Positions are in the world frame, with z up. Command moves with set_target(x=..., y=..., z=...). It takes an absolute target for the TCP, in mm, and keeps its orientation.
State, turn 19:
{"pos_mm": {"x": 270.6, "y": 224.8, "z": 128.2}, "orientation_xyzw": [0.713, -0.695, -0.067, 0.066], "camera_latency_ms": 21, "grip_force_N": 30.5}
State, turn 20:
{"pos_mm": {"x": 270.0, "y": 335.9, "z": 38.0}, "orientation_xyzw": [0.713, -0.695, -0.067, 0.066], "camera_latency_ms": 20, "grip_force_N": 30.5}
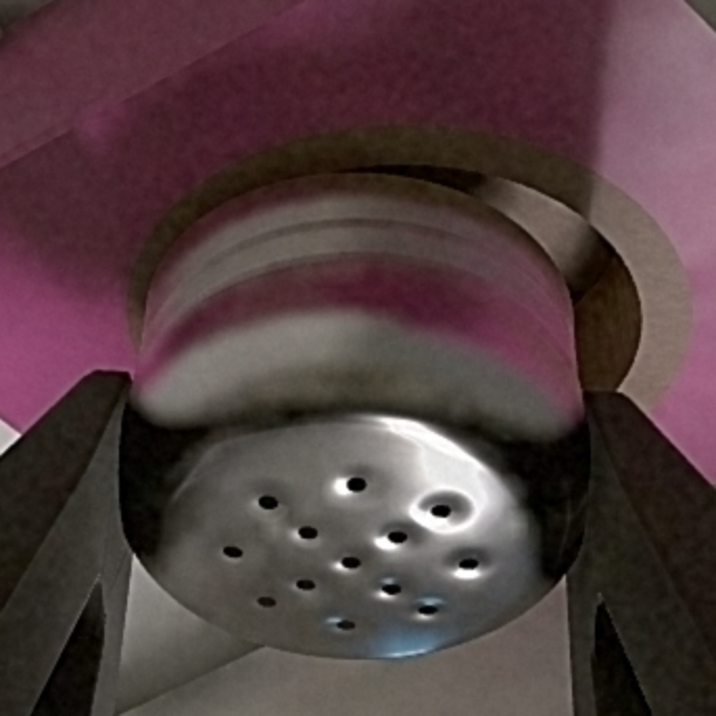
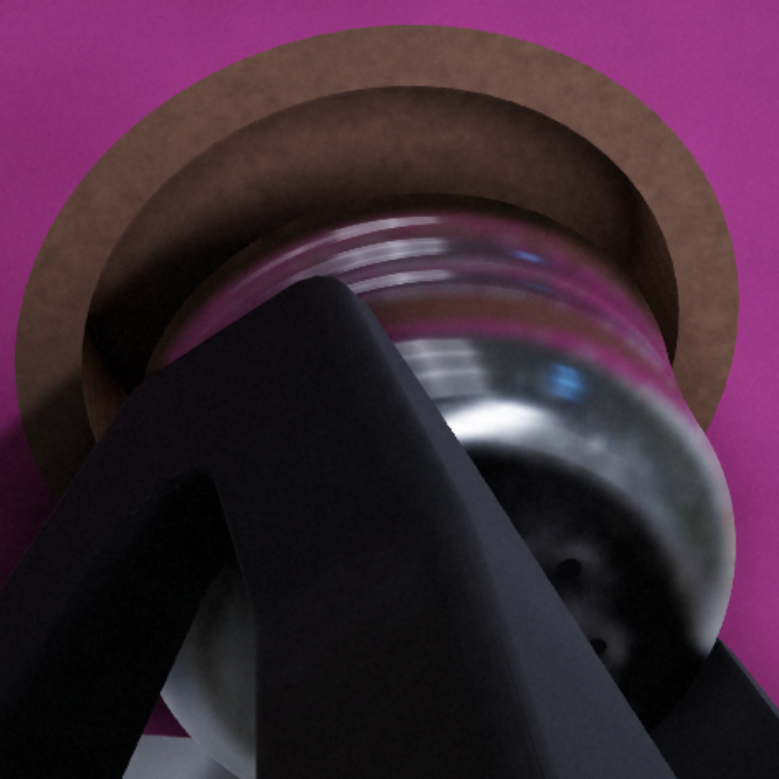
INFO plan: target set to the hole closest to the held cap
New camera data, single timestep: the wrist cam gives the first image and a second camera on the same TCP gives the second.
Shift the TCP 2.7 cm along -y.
set_target(x=270.0, y=308.9, z=38.0)
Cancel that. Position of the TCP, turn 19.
{"x": 270.6, "y": 224.8, "z": 128.2}
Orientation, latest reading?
[0.713, -0.695, -0.067, 0.066]
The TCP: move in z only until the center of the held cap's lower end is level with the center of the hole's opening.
set_target(x=270.0, y=335.9, z=36.5)
